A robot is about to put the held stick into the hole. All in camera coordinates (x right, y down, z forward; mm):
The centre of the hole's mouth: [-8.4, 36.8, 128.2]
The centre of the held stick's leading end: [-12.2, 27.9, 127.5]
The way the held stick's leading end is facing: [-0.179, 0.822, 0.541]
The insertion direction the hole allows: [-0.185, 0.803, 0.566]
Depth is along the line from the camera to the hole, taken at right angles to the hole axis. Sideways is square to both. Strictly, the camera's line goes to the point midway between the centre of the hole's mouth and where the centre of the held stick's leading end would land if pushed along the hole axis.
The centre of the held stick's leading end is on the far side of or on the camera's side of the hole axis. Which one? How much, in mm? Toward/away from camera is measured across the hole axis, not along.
4 mm to the far side
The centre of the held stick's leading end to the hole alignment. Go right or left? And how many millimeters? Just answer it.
6 mm right
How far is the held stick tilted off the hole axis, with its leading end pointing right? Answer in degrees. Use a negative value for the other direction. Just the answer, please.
0
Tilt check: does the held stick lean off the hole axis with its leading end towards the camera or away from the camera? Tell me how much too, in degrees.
2° towards
